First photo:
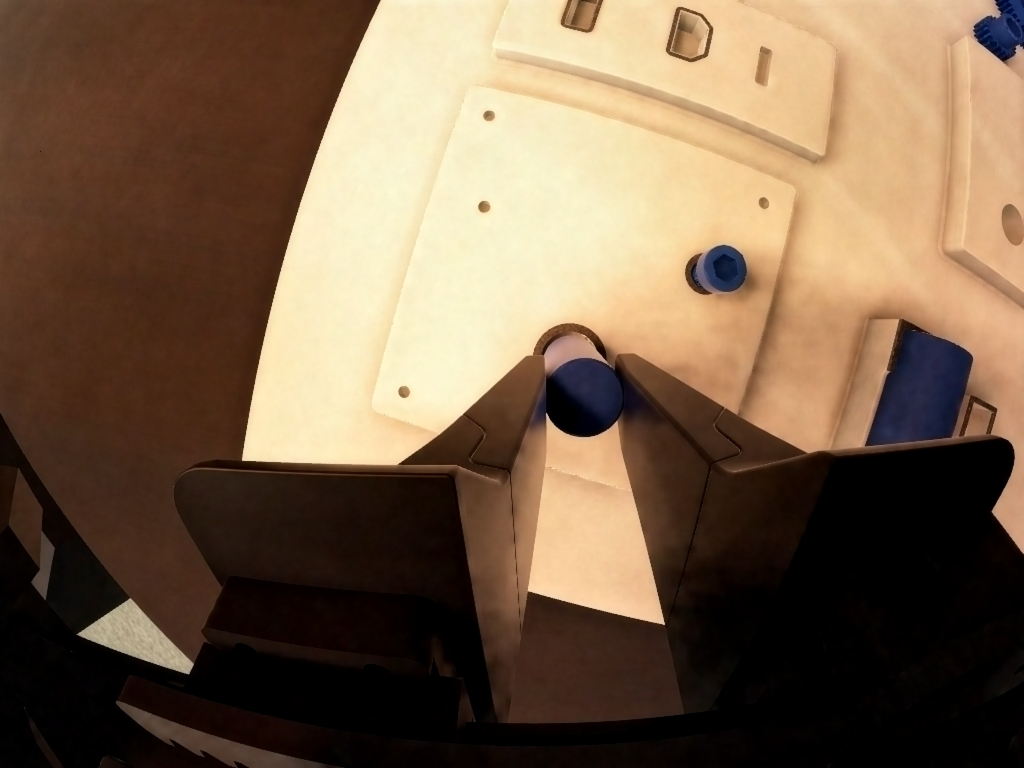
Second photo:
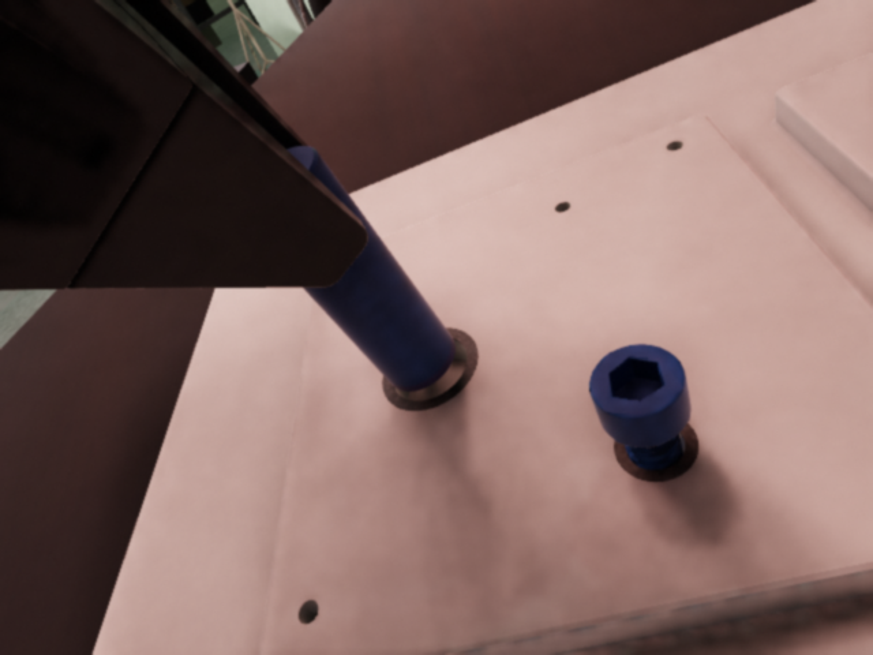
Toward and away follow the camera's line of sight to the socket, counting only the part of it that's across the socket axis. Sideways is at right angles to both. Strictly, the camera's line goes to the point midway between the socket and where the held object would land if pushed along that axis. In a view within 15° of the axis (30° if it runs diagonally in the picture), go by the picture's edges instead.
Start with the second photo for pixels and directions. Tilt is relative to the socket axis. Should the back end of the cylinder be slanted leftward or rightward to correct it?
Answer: It should be slanted rightward.

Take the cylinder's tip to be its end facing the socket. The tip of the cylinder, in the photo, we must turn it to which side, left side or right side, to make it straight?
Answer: left
